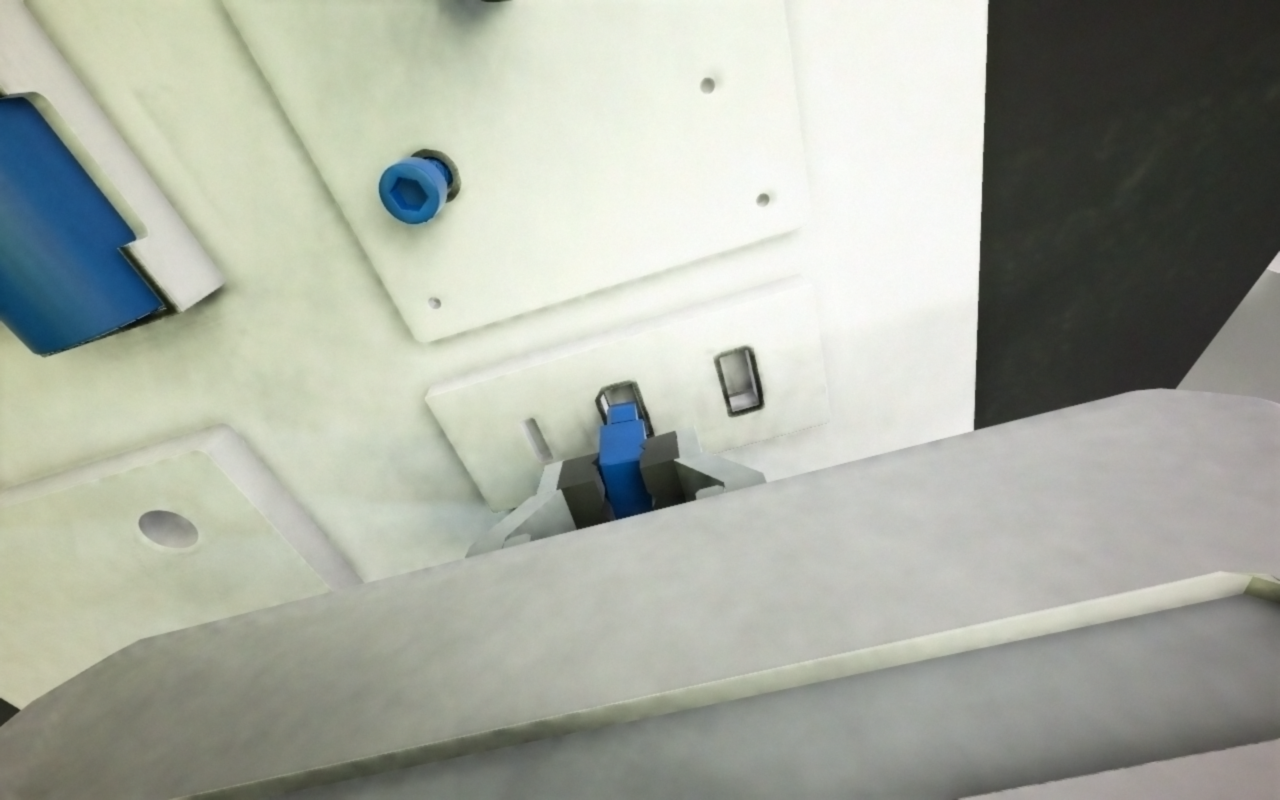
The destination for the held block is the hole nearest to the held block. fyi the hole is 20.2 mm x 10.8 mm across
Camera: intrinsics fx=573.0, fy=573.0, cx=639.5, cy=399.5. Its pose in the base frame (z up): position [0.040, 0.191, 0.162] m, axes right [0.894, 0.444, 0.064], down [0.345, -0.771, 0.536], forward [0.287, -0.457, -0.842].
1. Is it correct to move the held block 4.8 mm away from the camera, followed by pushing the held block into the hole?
No. Twist the held block 7.2° counterclockwise, as seen from its rear end. Then make that move, and slide it straight in.

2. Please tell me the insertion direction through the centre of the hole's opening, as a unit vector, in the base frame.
[0.00, 0.00, -1.00]

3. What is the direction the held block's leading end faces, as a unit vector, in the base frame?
[0.01, 0.00, -1.00]

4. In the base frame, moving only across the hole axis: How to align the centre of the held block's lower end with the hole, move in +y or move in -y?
-y

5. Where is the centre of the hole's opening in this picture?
(624, 414)

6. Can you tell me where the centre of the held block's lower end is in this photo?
(625, 427)

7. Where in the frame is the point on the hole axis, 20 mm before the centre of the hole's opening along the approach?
(627, 454)

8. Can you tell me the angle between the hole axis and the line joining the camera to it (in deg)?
34.0°

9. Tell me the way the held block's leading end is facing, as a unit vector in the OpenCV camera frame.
[-0.05, -0.53, 0.85]

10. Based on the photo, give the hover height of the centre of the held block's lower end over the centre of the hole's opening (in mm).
13.5 mm

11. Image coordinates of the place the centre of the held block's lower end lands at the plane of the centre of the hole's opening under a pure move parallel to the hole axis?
(623, 401)

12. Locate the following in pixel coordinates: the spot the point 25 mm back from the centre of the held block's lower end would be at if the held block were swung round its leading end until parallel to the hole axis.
(629, 485)

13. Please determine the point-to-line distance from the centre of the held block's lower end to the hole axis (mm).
4.8 mm
